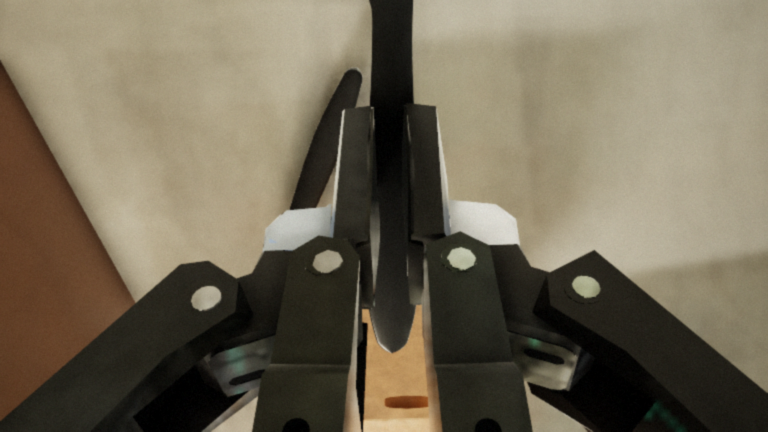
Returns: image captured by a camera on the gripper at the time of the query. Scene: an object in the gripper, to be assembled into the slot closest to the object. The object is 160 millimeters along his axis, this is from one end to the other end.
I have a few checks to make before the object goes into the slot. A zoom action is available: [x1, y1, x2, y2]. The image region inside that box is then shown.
[270, 142, 560, 432]
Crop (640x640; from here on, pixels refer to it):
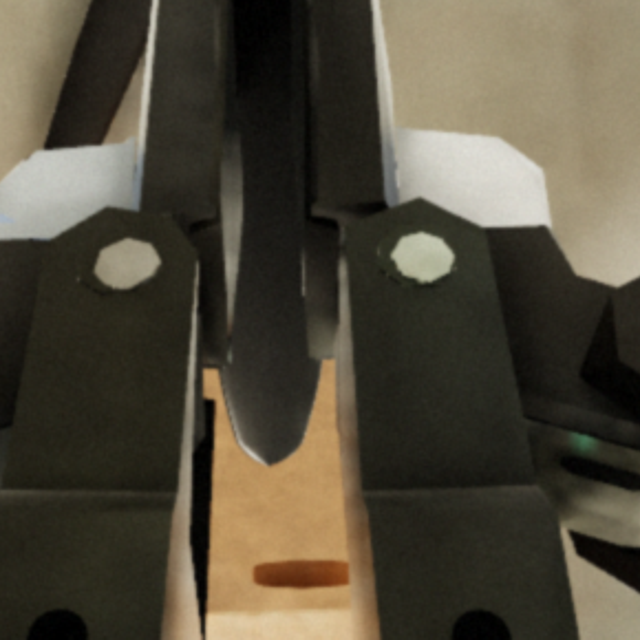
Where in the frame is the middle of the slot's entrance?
(306, 573)
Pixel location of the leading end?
(269, 458)
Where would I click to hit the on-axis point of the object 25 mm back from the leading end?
(267, 301)
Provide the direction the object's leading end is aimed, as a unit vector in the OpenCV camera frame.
[0.02, 0.84, 0.55]
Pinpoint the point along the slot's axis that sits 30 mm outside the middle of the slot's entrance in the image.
(302, 416)
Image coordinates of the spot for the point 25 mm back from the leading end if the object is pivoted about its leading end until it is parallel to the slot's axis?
(263, 301)
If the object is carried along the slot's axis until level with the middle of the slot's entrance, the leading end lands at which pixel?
(276, 621)
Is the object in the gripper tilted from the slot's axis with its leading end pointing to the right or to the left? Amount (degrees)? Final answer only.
1° left
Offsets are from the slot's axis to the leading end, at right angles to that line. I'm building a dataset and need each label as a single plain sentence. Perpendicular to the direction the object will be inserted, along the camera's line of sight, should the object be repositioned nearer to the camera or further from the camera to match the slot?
It should be repositioned further from the camera.
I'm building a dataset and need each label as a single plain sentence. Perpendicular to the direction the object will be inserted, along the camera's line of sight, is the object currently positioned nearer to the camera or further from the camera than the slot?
It is positioned nearer to the camera.
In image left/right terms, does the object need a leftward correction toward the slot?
No
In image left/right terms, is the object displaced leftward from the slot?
Yes
